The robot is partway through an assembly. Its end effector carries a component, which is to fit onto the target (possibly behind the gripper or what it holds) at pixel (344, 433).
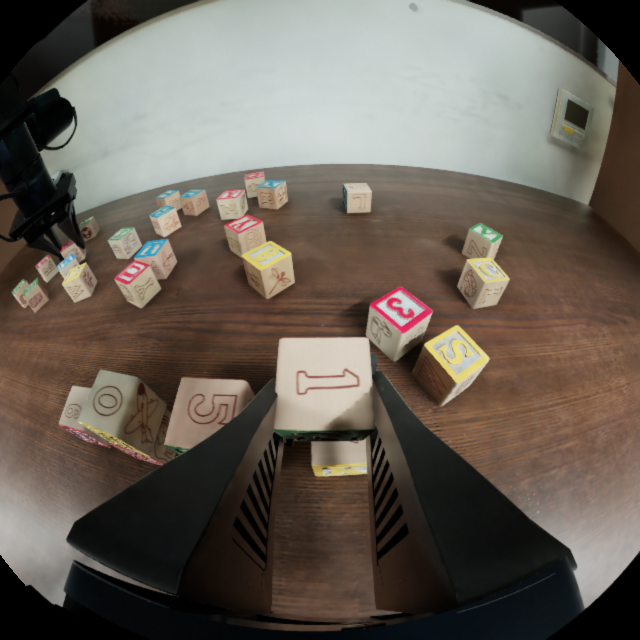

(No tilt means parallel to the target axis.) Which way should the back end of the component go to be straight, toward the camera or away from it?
Away from the camera, by 11°.

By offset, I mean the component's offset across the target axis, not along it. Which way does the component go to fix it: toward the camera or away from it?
Toward the camera, 5.8 mm.

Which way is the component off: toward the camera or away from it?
Away from the camera, 5.8 mm.

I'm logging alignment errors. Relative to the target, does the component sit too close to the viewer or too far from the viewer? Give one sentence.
It sits too far from the viewer.

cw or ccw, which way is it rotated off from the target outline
cw

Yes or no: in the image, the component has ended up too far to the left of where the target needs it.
Yes

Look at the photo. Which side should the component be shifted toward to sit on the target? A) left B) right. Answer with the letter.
B

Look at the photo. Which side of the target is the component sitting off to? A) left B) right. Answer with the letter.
A
